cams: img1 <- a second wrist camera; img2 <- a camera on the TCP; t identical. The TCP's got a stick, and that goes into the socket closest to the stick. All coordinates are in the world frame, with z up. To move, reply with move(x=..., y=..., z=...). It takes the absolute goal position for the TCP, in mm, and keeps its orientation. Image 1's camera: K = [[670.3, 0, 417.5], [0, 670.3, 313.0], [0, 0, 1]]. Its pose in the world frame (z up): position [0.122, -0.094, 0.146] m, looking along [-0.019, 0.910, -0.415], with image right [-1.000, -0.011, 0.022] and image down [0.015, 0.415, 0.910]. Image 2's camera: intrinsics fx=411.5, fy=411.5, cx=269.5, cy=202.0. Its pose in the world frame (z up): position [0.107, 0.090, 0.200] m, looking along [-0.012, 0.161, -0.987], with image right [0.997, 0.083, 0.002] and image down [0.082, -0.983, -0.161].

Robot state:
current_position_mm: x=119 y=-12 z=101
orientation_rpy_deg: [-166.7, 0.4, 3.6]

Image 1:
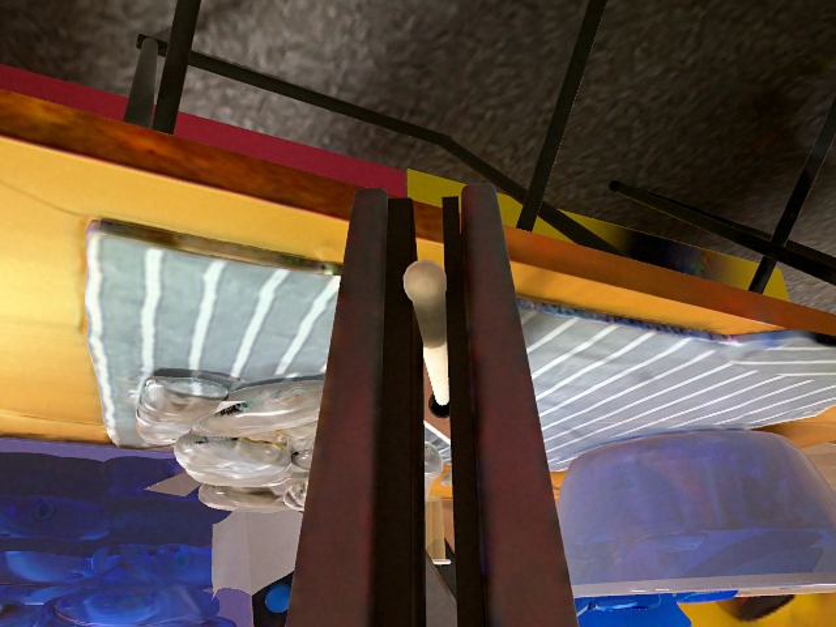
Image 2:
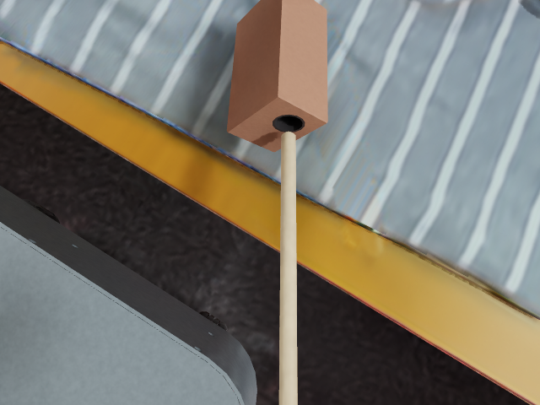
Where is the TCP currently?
x=119 y=-12 z=101
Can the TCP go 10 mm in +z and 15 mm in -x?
move(x=104, y=-12, z=111)
